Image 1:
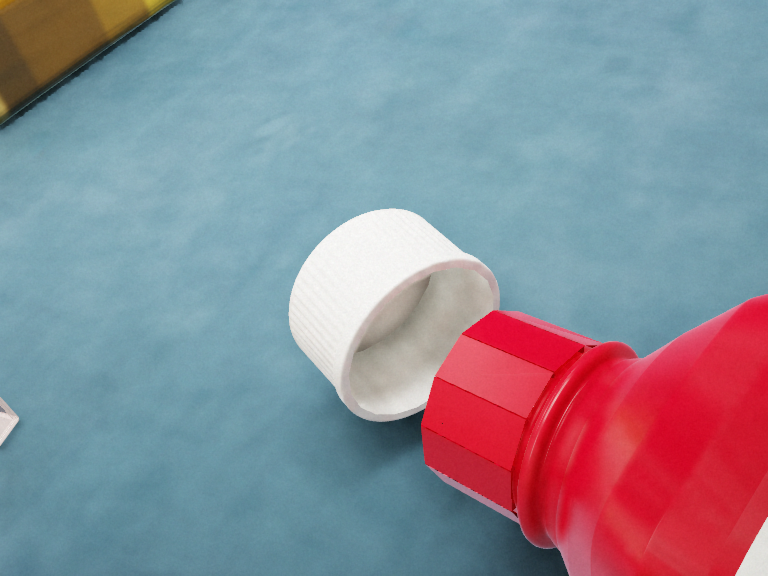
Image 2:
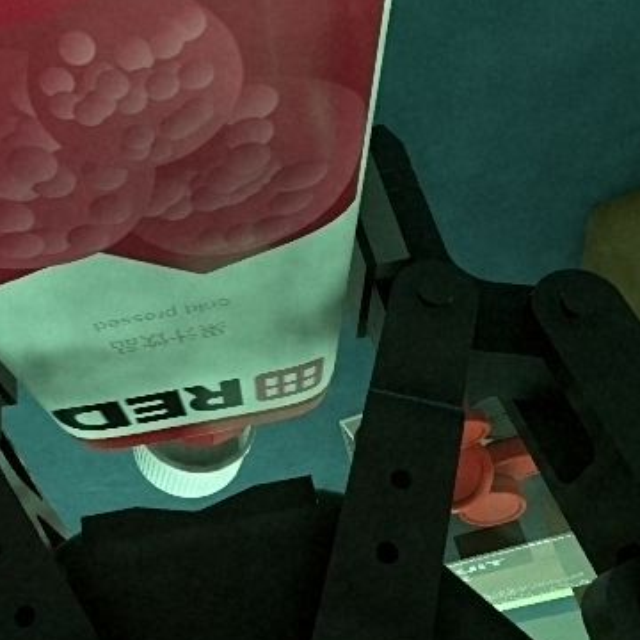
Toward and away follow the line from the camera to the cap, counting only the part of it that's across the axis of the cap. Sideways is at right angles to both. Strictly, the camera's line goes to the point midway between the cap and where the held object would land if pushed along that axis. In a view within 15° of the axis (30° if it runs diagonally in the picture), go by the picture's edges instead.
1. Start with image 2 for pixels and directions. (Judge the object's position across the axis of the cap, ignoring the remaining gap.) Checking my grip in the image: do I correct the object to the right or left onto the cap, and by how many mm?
Left, 1 mm
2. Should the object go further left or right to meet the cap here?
left
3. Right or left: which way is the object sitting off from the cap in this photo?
right
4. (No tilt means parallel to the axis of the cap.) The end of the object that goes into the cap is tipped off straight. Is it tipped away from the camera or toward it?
away
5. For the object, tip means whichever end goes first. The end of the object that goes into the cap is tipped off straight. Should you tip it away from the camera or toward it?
toward
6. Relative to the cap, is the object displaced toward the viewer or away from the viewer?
Toward the viewer
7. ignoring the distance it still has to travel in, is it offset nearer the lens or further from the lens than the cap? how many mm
nearer the lens, 1 mm
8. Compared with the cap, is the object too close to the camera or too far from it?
Too close
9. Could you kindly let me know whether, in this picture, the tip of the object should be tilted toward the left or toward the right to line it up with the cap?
The tip should be tilted toward the left.
